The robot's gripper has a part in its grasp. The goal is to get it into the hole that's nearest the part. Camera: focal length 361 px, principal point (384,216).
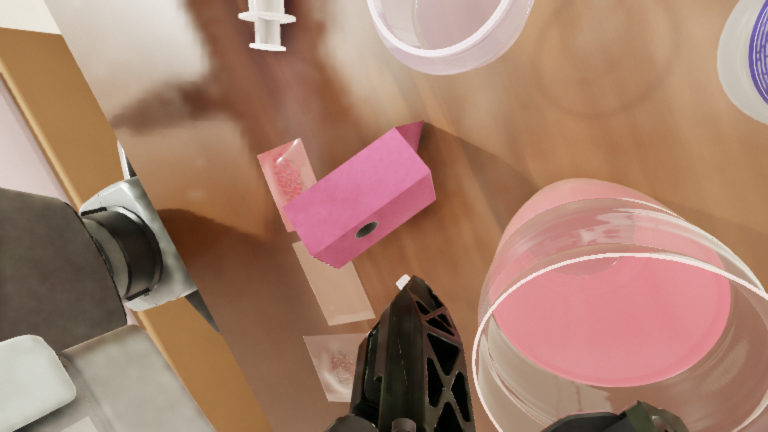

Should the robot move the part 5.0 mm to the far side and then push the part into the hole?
No. That move goes the wrong way. Swing the part's back end 8° left and 12° to the near side, pivoting on its leading end. Move the part 5.0 mm to the near side. Then slide it straight in.
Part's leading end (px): (400,278)
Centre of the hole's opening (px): (366,229)
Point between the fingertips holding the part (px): (412,290)
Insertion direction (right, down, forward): [-0.55, -0.76, 0.36]
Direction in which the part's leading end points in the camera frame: [-0.68, -0.72, 0.15]
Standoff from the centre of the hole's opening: 25.1 mm
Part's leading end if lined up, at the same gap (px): (398,276)
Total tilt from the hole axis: 15°
